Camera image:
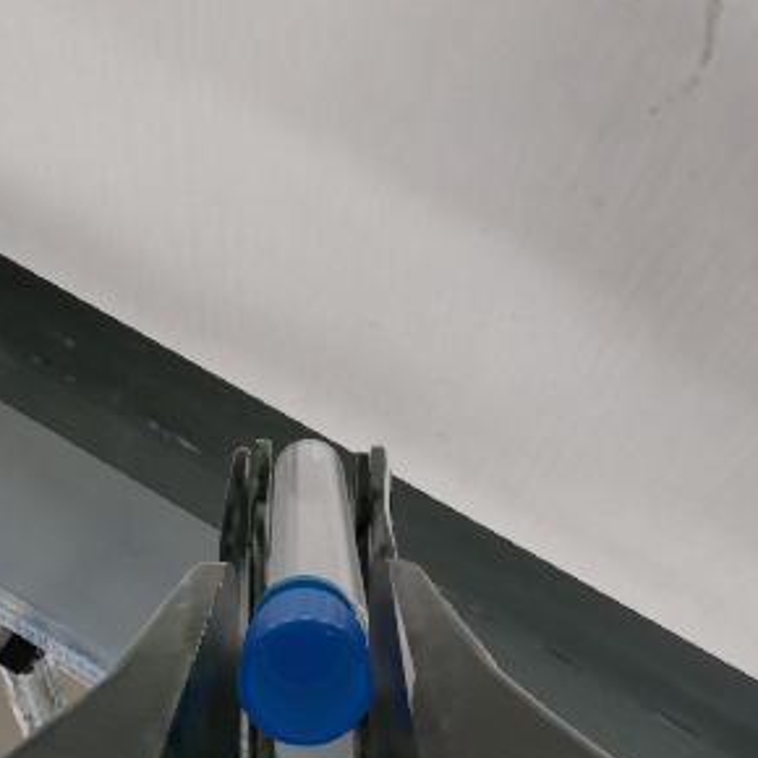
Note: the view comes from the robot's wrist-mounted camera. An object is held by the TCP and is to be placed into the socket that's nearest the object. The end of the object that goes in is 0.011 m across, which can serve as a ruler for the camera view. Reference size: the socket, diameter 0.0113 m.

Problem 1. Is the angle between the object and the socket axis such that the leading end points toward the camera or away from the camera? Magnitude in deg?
0 degrees
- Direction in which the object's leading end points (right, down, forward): [-0.01, -0.24, 0.97]
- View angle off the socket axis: 22 degrees
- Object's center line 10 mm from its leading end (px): [305, 656]
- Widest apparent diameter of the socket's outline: 98 px
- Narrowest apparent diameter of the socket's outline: 92 px
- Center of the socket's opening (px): [318, 634]
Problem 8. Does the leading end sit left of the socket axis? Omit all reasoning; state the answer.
Yes
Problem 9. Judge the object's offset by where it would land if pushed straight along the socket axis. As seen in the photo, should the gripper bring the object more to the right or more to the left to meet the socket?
It should bring it more to the right.
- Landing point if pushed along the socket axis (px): [303, 582]
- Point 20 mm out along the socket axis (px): [323, 709]
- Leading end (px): [304, 619]
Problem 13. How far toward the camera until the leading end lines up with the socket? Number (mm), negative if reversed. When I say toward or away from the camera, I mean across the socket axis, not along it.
-6.5
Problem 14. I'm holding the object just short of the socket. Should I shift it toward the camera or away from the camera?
I should shift it away from the camera.
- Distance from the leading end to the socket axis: 6.7 mm
